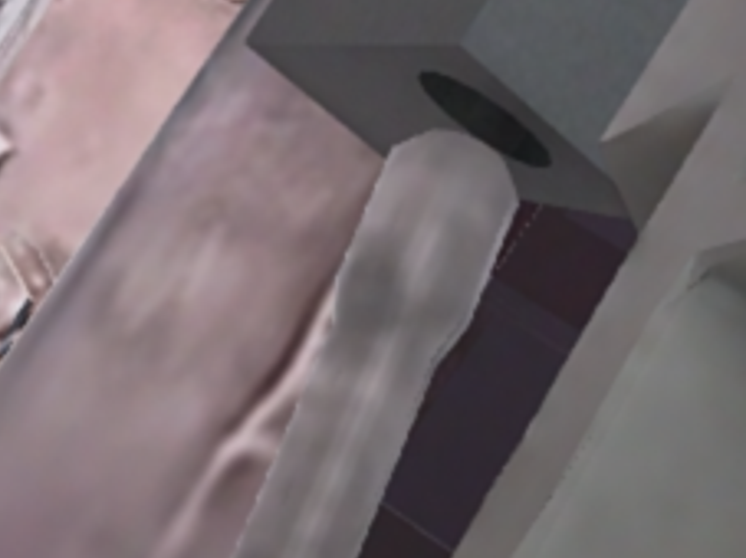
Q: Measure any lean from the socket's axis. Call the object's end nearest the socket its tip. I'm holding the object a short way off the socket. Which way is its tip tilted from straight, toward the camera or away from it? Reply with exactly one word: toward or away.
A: away

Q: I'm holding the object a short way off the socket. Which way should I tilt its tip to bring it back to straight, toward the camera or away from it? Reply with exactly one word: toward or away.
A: toward

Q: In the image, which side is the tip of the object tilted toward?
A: Left

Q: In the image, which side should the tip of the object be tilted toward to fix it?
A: Right

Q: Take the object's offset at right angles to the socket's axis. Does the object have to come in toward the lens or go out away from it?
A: out

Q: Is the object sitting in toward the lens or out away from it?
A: in
